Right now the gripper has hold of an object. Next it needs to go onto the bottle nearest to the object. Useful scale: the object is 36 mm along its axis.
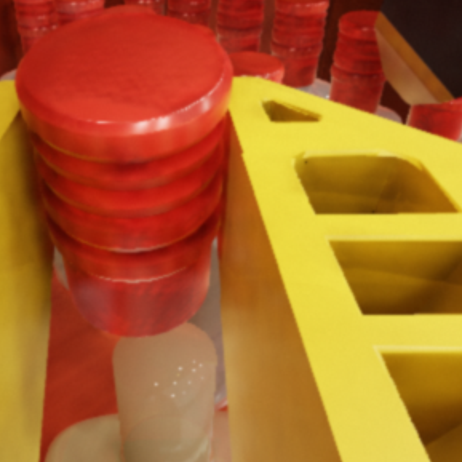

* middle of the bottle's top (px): [164, 356]
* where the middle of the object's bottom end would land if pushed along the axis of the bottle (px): [144, 369]
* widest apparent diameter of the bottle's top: 104 px
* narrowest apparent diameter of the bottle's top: 82 px
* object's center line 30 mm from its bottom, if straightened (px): [128, 90]
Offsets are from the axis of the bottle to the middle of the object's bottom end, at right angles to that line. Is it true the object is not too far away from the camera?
Yes
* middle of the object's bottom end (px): [139, 279]
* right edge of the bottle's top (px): [217, 353]
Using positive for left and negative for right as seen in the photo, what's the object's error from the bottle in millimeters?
+4 mm
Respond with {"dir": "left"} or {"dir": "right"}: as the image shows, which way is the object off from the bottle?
{"dir": "left"}
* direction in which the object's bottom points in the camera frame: [0.02, 0.67, 0.74]
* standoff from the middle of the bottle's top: 21 mm
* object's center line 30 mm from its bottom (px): [127, 113]
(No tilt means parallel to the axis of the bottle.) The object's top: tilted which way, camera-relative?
Toward the camera.
